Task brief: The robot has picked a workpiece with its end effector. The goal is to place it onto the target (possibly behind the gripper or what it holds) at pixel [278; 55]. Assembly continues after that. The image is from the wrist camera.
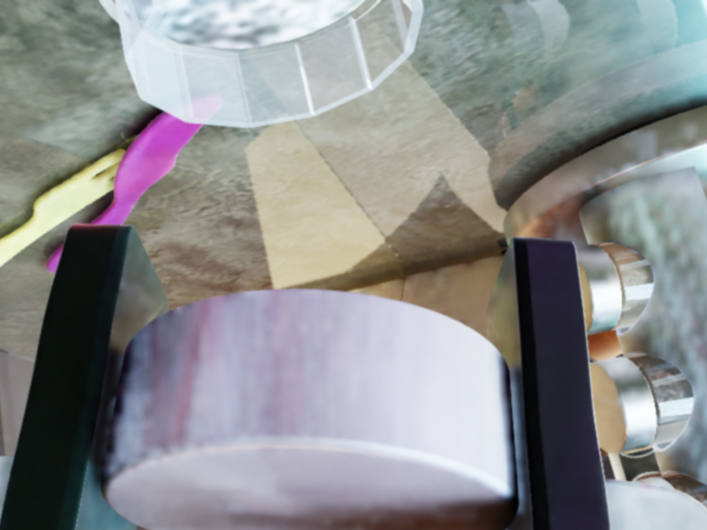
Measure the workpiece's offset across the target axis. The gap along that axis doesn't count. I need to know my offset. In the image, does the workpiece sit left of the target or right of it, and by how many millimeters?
Left of it, 3.6 mm

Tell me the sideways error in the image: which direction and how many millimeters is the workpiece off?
Left, 3.6 mm

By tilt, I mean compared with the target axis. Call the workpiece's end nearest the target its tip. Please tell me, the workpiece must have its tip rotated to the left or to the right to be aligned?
To the left.

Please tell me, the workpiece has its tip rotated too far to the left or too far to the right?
Too far to the right.

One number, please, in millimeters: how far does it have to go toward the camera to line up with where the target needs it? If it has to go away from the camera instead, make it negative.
+1.7 mm

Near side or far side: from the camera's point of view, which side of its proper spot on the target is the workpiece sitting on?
Far side

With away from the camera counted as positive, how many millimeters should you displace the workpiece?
-1.7 mm

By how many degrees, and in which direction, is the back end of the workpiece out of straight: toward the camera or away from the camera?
16°, toward the camera

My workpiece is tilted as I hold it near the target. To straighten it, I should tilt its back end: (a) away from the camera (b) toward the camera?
a

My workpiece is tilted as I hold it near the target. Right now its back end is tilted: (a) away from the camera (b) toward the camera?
b
